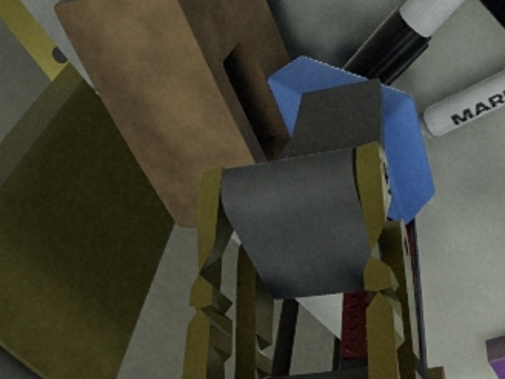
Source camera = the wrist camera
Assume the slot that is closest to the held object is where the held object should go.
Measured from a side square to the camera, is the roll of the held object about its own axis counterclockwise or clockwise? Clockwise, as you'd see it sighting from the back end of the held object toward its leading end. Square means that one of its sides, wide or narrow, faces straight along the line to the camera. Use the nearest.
Clockwise

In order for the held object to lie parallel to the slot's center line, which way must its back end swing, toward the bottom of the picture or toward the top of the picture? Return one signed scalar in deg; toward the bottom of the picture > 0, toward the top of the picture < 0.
-19.5

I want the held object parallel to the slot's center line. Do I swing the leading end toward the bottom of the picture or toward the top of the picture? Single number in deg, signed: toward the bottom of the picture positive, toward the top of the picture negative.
19.5
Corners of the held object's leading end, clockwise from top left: (264, 77), (300, 52), (333, 143), (302, 169)
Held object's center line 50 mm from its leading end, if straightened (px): (433, 101)

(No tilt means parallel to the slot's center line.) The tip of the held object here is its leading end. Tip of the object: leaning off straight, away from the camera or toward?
Away
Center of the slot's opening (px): (258, 102)
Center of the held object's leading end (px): (301, 113)
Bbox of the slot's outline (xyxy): [221, 33, 290, 169]
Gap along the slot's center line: 7 mm

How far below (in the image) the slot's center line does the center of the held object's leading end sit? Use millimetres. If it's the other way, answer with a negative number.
5

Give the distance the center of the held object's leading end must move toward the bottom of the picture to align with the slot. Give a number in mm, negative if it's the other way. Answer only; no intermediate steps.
-5

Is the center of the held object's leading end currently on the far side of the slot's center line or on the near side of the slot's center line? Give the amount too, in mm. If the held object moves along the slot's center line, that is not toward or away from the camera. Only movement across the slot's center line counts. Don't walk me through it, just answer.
Far side, 18 mm

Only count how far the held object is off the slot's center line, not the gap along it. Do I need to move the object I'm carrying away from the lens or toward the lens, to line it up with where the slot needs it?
I need to move it toward the lens.
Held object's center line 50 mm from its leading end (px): (400, 160)
